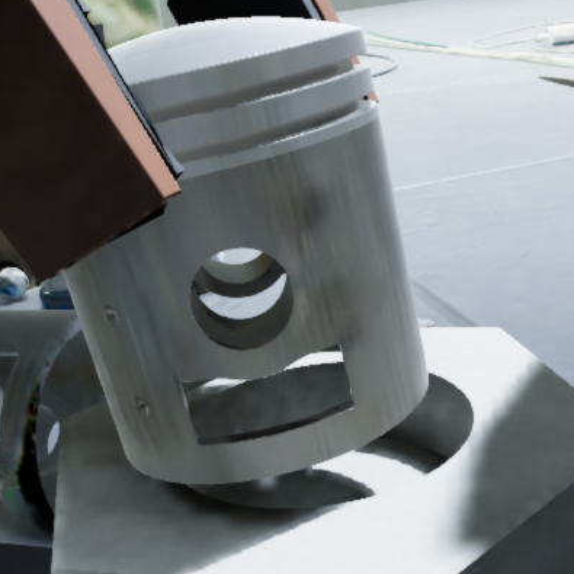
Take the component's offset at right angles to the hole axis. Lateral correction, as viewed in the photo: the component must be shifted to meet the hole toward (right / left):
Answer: Right
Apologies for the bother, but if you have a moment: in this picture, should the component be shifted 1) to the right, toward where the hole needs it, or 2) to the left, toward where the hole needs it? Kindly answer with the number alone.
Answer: 1
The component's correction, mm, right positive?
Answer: 7 mm
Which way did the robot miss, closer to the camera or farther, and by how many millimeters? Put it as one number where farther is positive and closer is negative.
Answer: -2 mm
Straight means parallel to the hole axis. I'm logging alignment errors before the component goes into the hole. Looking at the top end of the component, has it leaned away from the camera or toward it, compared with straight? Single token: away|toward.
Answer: away
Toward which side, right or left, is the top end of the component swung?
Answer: left
